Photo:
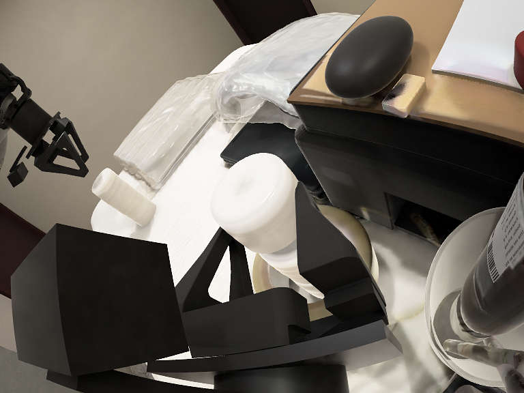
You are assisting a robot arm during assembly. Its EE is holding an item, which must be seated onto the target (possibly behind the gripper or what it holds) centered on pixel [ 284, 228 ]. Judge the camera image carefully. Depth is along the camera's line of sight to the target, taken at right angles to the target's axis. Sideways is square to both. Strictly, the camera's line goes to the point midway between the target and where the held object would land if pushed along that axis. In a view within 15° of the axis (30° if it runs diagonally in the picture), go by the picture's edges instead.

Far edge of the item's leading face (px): (255, 197)
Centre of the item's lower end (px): (273, 216)
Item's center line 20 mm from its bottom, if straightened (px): (257, 200)
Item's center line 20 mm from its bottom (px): (256, 199)
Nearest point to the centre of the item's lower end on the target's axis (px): (273, 216)
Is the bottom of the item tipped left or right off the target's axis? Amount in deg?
Right, 1°
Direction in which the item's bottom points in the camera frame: [0.53, 0.56, 0.64]
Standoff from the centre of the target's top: 18 mm
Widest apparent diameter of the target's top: 71 px
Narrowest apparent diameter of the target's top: 55 px
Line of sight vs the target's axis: 38°
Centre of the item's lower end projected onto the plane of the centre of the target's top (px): (284, 228)
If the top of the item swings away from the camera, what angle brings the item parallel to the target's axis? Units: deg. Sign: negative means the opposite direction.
-4
